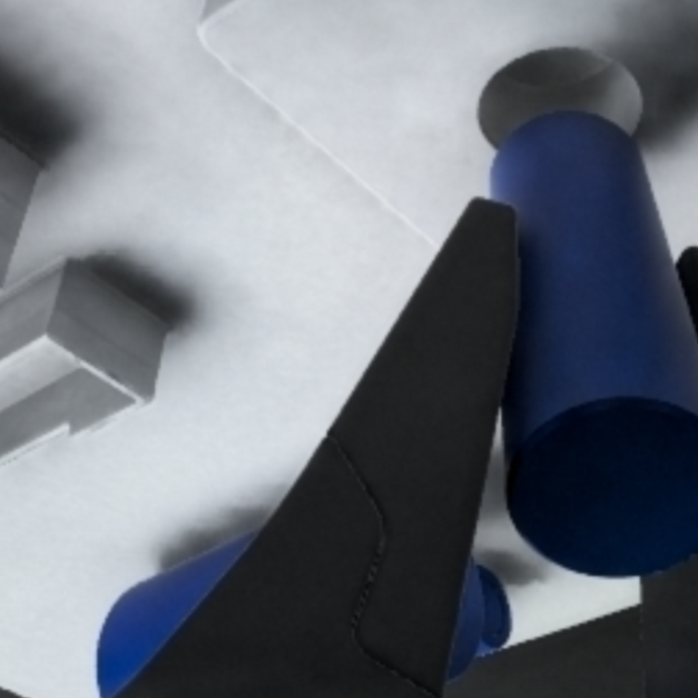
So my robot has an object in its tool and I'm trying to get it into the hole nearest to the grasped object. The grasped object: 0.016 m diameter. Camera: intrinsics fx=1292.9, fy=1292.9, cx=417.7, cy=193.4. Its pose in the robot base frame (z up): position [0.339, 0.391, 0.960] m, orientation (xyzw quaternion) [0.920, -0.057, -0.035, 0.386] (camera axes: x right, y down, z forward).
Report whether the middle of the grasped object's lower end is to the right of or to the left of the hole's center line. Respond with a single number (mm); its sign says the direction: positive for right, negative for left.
0.1
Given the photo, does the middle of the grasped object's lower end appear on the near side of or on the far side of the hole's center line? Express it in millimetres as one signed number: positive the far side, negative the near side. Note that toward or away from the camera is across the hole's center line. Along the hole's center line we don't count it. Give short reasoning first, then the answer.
Leading end at [566, 180], hole at [559, 111]
Gap along the axis ≈ 6.1 mm
Pushed straight in, it lands at [563, 139]
Its miss has a component of 27.8 px to the far side
Scale that way ≈ 6.98 px/mm
Offset = 27.8 / 6.98 = 4.0 mm
=> 4.0
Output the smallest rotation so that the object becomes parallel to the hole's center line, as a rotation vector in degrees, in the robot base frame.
[18, -2, 0]
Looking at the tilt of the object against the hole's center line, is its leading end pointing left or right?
Left
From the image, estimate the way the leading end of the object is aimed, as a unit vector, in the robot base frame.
[-0.04, -0.32, -0.95]
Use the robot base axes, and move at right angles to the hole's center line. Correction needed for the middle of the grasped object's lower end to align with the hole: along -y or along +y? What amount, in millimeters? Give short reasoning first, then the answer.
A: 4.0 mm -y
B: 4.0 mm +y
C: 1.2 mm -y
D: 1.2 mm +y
Move right ≈ -0.1 mm, along [1.00, 0.01, 0.00]
Move to the far side ≈ -4.0 mm, along [0.01, -1.00, 0.00]
y: -0.1 × 0.01 + -4.0 × -1.0 = 4.0 mm
=> B
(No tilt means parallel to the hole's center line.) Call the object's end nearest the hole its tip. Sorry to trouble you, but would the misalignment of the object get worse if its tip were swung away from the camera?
Yes
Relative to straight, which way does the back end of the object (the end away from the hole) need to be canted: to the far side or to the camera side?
Far side
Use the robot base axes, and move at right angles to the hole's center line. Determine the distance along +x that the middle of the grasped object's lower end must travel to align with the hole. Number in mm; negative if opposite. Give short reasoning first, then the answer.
Move right ≈ -0.1 mm, along [1.00, 0.01, 0.00]
Move to the far side ≈ -4.0 mm, along [0.01, -1.00, 0.00]
x: -0.1 × 1.0 + -4.0 × 0.01 = -0.1 mm
=> -0.1
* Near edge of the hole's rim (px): [554, 48]
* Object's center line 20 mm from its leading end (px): [583, 280]
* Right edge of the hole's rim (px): [641, 104]
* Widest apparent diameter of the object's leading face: 157 px
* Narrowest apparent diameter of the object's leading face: 138 px
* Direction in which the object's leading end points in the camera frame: [0.03, -0.45, 0.89]
